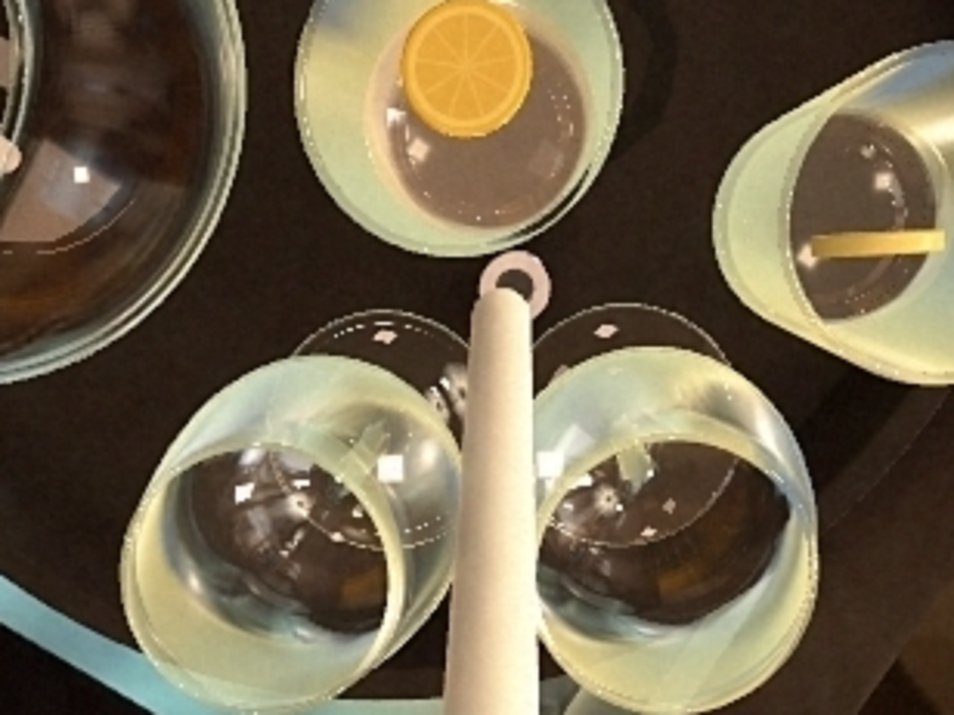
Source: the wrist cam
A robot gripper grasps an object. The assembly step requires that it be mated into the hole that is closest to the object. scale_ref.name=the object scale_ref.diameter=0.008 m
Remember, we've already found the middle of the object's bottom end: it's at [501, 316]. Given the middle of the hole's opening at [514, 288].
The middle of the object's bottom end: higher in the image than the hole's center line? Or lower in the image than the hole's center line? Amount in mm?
higher, 2 mm

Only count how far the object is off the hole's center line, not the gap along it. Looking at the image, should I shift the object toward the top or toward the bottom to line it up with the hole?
Shift it toward the bottom of the image.

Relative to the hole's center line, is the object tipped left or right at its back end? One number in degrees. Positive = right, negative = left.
1

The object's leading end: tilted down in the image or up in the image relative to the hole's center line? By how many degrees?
up, 14 degrees

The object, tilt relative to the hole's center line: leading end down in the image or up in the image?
up

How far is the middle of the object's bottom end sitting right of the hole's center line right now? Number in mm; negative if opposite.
-1

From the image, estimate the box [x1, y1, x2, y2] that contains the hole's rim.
[494, 268, 534, 308]

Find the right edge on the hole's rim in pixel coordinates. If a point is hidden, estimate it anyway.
[534, 288]

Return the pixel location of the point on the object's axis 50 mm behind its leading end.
[497, 443]

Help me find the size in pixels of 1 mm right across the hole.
4.1

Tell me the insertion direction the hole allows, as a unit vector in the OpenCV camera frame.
[0.09, -0.26, 0.96]

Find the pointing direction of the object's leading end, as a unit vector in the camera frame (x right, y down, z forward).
[0.08, -0.49, 0.87]

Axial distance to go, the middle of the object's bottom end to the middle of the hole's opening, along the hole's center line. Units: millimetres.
Hard to tell when looking along the axis: probably 180 to 227 mm. A side view would settle it.

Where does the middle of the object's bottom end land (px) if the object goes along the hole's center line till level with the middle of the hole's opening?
[512, 282]

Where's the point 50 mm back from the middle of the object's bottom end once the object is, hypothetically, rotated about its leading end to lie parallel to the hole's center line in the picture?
[495, 335]
